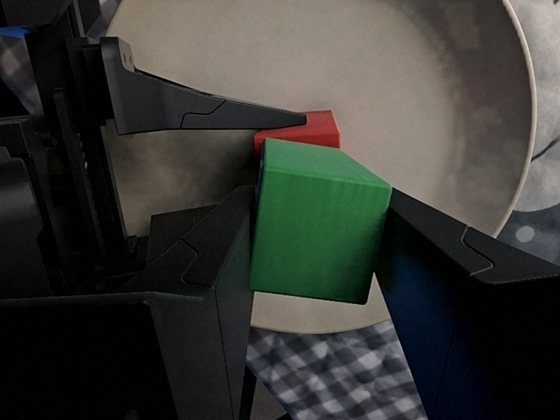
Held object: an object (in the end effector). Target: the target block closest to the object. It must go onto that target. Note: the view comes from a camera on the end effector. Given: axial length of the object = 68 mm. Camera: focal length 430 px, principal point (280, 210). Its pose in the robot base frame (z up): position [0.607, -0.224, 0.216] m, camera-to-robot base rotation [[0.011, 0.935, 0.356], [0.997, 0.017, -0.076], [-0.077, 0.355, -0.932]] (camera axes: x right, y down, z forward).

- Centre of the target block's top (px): (298, 176)
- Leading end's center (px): (296, 181)
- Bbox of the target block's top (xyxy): [251, 131, 342, 218]
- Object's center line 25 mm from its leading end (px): (301, 196)
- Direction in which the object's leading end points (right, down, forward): [-0.03, -0.25, 0.97]
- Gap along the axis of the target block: 3.8 mm
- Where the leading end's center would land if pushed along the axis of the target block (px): (296, 178)
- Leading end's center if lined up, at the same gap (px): (297, 179)

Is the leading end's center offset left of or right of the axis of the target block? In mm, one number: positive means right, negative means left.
-0.5

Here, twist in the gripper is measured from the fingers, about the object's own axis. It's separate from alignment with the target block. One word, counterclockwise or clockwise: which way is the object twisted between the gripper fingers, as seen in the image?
clockwise

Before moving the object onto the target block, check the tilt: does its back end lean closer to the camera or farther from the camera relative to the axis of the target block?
Closer

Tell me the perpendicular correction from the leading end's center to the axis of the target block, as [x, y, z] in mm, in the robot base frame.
[-0.6, 0.6, 0.0]

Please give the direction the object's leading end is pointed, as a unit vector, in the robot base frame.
[0.11, -0.11, -0.99]

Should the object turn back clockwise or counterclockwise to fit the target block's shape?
counterclockwise

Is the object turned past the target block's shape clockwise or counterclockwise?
clockwise

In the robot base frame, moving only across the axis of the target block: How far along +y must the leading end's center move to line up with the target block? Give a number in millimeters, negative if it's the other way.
+0.6

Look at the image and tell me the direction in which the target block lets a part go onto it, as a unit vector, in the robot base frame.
[0.00, 0.00, -1.00]

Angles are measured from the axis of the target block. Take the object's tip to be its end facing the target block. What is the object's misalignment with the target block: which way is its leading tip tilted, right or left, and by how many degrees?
Left, 5 degrees

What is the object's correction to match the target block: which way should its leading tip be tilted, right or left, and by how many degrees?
Right, 5 degrees
